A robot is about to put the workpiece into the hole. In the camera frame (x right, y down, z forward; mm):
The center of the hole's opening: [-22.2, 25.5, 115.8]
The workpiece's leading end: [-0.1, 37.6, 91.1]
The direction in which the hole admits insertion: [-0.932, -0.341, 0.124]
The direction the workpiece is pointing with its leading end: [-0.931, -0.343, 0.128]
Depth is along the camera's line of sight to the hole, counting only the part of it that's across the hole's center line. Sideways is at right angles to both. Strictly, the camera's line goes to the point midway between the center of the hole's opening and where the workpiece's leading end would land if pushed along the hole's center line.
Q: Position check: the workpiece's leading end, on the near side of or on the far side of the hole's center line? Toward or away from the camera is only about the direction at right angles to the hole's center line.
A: near side
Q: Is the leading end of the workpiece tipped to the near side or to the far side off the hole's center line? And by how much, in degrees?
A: 0.2 deg to the far side
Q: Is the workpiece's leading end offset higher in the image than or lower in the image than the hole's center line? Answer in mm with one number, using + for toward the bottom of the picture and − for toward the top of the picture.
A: 10
